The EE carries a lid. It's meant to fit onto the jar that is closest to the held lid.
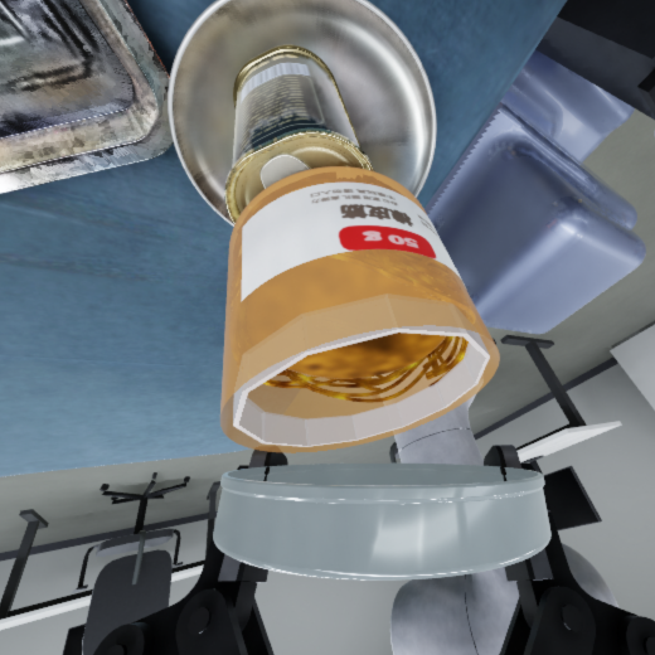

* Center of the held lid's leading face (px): (384, 469)
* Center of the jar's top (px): (371, 402)
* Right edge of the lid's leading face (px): (527, 469)
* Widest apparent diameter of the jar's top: 261 px
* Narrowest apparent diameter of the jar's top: 97 px
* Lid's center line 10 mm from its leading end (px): (384, 509)
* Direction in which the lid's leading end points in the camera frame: [0.00, -0.92, 0.39]
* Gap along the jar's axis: 19 mm
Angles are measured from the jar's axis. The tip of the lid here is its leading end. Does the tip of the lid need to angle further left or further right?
Further left
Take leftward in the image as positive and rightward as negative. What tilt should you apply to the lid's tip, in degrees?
14.6°
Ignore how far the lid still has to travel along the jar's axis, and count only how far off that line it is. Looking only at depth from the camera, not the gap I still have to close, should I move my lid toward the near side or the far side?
Toward the near side.
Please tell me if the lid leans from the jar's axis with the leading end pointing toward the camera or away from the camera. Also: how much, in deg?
Toward, 12.8 degrees
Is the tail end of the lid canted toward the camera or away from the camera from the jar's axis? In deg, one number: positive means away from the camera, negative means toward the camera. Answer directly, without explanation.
+12.8
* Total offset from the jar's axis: 6 mm
